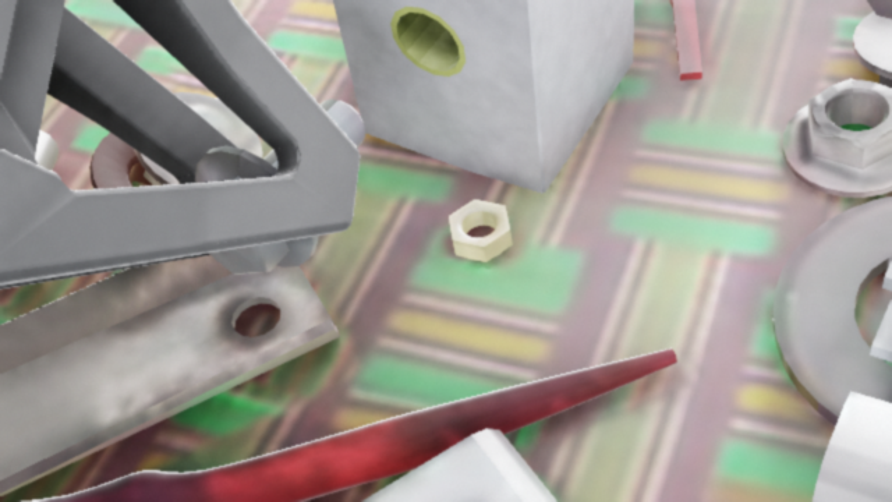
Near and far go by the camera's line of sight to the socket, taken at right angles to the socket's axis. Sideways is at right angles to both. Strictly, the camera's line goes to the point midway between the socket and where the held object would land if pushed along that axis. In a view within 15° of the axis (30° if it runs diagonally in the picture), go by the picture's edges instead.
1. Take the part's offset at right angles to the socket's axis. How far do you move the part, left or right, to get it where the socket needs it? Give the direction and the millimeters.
2.5 mm right

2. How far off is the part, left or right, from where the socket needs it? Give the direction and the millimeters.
2.5 mm left

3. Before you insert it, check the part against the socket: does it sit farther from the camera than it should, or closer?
Farther

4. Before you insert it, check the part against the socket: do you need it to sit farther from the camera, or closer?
Closer

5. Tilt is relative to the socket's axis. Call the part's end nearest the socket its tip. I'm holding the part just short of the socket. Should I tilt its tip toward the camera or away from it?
Toward the camera.

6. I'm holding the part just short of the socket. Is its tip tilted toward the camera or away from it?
Away from the camera.

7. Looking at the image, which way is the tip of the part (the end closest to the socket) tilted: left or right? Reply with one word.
right

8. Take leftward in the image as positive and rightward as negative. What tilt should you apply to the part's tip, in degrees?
4°
